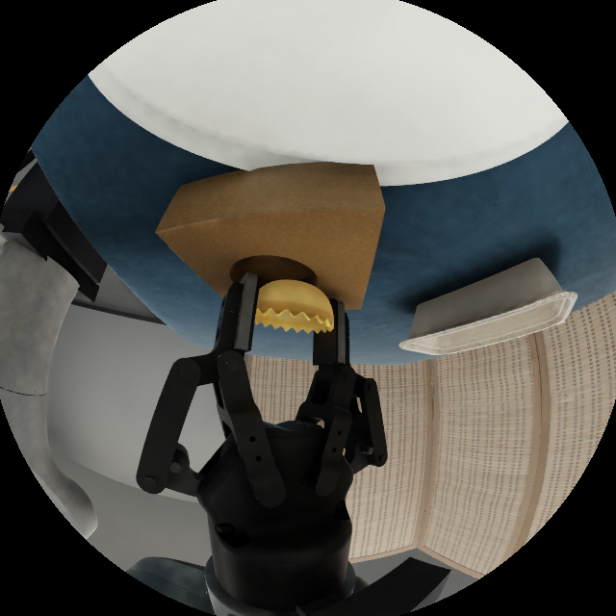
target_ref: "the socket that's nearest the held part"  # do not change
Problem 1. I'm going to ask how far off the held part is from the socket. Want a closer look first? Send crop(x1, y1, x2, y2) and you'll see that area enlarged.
crop(170, 120, 410, 360)
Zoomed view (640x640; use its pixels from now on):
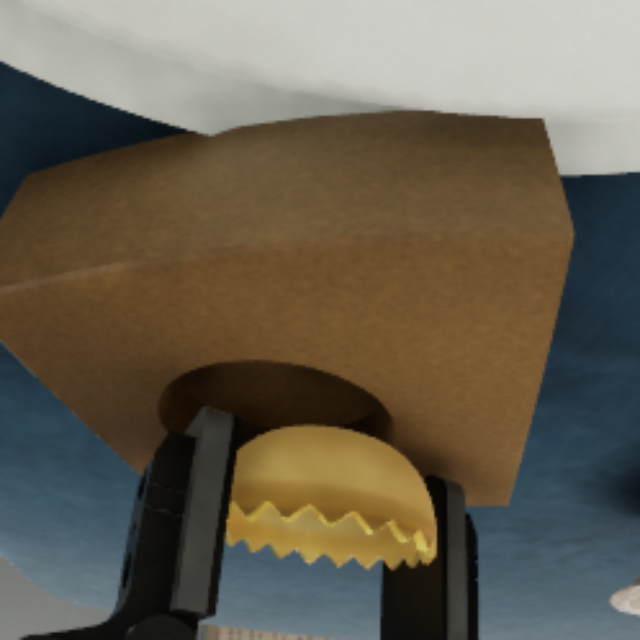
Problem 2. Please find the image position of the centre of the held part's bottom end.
[331, 446]
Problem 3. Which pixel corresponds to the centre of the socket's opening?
[275, 428]
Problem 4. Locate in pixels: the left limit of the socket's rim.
[158, 417]
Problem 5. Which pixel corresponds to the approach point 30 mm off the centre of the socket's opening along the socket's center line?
[258, 570]
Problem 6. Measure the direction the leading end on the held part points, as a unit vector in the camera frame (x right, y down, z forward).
[0.11, -0.96, 0.26]
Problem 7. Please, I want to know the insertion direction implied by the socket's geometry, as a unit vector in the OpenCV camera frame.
[0.05, -0.93, 0.36]
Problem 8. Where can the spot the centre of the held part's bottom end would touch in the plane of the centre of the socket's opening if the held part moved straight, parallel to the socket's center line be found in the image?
[331, 437]
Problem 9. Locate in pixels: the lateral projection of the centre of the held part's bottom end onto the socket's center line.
[273, 437]
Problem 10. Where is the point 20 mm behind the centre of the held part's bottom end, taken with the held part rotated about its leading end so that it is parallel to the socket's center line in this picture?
[323, 538]
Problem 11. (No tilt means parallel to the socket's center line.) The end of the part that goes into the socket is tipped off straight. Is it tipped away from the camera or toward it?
toward
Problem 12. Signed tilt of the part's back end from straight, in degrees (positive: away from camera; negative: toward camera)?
+6.7°
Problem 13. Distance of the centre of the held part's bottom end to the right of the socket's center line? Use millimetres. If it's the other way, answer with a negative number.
11.9
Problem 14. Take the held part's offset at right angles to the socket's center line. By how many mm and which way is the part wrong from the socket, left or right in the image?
11.9 mm right
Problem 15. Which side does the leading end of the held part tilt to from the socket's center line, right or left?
Right
